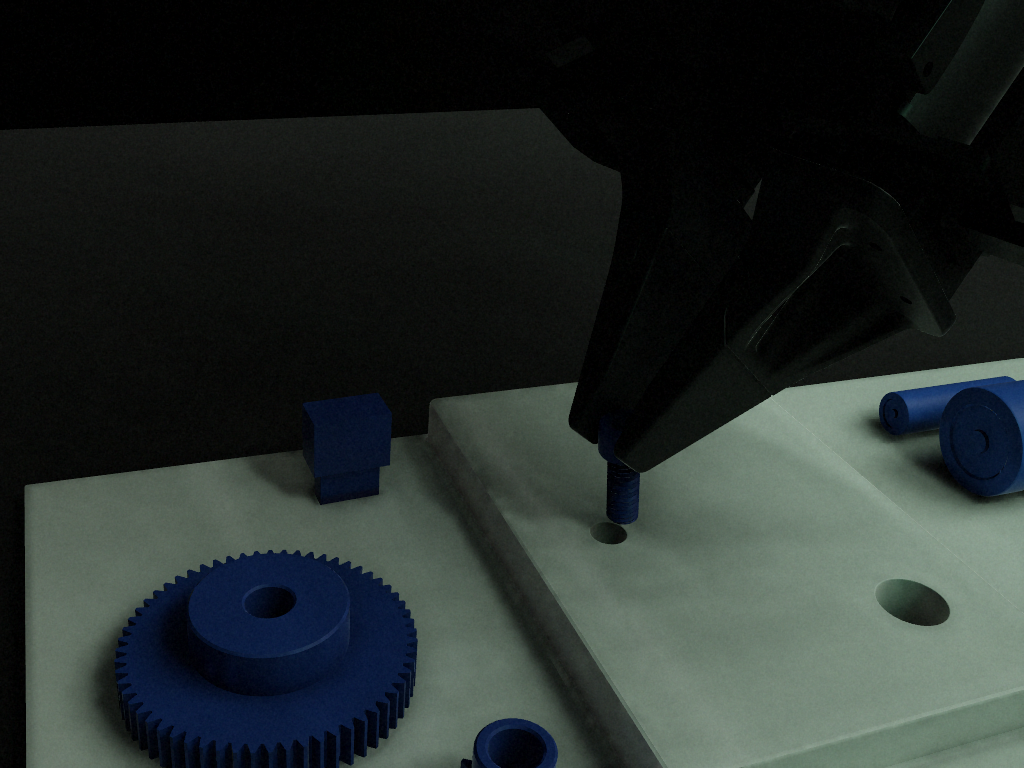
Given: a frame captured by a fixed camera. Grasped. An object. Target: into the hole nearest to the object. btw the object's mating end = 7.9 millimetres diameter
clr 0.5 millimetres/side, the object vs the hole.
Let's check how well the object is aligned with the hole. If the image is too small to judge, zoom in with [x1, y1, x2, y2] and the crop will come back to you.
[550, 420, 690, 560]
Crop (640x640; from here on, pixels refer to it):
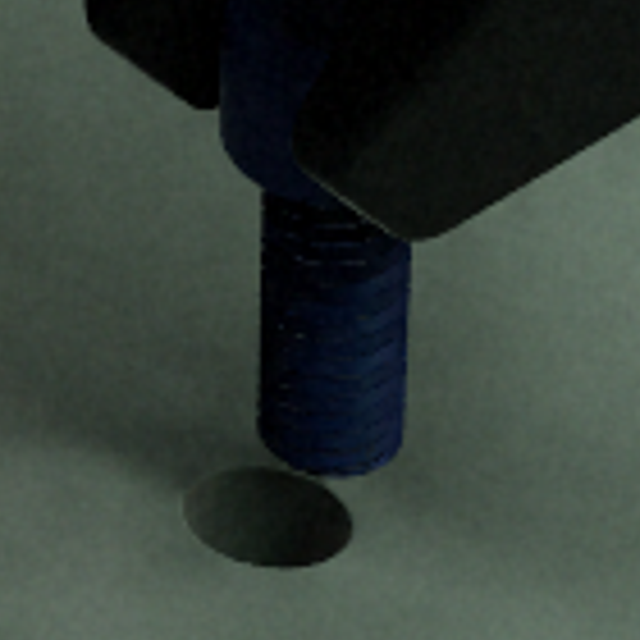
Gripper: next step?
Swing the object's top 6 degrees right and 6 degrees away from the camera, pivoting on its lower end. Shift the object 3 mm left and 1 mm towards the camera. Then slide it straight in.
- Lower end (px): (330, 434)
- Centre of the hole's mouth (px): (267, 515)
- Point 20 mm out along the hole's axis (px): (315, 205)
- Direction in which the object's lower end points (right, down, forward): [0.03, 0.84, 0.55]
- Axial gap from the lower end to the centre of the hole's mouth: 5 mm
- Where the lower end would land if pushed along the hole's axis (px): (317, 511)
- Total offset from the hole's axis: 3 mm
